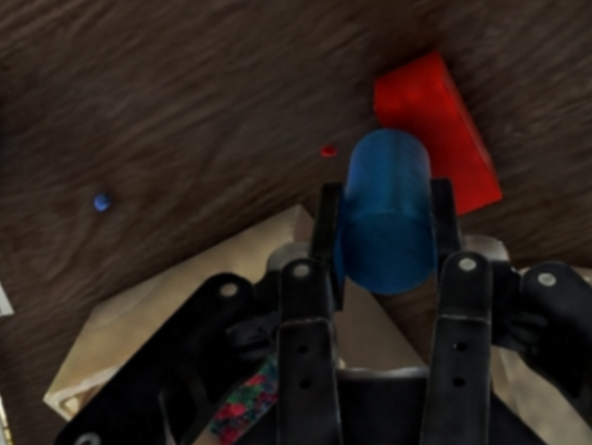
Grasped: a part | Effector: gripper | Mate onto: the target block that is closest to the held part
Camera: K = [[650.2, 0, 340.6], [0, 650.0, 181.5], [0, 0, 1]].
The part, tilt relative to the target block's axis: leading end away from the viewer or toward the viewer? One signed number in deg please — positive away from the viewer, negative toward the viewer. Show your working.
If it were straight, the part would be seen about 31° from end-on
It's seen about 27° from end-on
Its tail end leans 31 - 27 = 4° toward the viewer, so its leading end points away from the viewer
Answer: 4
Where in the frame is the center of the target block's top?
(440, 156)
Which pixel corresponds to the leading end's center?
(389, 164)
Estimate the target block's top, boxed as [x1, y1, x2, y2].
[372, 78, 503, 224]
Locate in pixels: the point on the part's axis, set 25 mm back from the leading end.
(388, 196)
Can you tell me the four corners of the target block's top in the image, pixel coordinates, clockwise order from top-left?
(372, 111), (442, 78), (503, 199), (438, 224)
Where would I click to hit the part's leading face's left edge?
(350, 166)
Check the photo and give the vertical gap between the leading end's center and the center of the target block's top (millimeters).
6.5
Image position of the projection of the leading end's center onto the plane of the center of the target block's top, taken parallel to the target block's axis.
(389, 155)
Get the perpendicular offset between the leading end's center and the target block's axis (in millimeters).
19.0
